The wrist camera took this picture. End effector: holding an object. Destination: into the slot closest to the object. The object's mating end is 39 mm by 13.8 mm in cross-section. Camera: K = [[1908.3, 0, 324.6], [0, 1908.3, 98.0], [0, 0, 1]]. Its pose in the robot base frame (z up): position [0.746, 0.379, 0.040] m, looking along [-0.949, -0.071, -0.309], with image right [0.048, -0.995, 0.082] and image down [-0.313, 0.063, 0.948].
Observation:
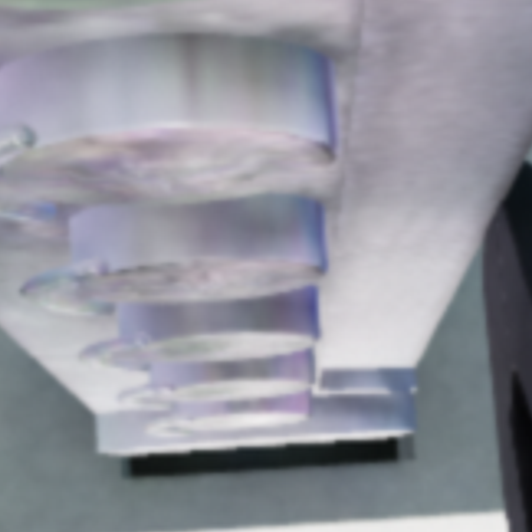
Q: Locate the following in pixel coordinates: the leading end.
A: (255, 391)

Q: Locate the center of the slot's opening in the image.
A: (266, 415)

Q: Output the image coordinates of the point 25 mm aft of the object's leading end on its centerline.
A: (251, 368)

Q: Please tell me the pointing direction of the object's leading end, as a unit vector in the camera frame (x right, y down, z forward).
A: [-0.01, 0.25, 0.97]

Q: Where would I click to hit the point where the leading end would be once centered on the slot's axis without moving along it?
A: (269, 392)

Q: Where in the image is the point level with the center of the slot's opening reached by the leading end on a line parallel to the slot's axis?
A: (253, 414)

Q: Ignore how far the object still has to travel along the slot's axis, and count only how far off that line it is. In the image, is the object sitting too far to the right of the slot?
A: No

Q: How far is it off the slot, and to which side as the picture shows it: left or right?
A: 1.7 mm to the left

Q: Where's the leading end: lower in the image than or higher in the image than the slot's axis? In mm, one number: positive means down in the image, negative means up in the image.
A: -0.1

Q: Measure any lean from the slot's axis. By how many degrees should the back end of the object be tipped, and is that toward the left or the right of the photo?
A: 2°, toward the right.

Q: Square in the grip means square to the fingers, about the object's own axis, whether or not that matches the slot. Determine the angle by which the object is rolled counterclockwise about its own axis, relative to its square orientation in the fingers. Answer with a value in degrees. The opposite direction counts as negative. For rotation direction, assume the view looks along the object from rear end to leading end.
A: 0

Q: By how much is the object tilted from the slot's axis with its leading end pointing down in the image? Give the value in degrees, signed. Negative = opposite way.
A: -4

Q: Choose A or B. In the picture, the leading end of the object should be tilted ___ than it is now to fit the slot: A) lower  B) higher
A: A

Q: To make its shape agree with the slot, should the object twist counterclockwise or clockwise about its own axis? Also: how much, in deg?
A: 0°

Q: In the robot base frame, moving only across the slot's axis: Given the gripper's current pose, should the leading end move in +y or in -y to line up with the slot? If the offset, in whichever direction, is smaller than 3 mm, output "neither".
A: neither

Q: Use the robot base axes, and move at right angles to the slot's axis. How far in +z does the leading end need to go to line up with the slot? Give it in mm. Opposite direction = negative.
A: 0.3

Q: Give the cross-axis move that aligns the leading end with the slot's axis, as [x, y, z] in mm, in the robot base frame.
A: [0.0, -1.7, 0.3]

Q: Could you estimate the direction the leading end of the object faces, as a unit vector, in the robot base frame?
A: [-1.00, -0.04, -0.06]
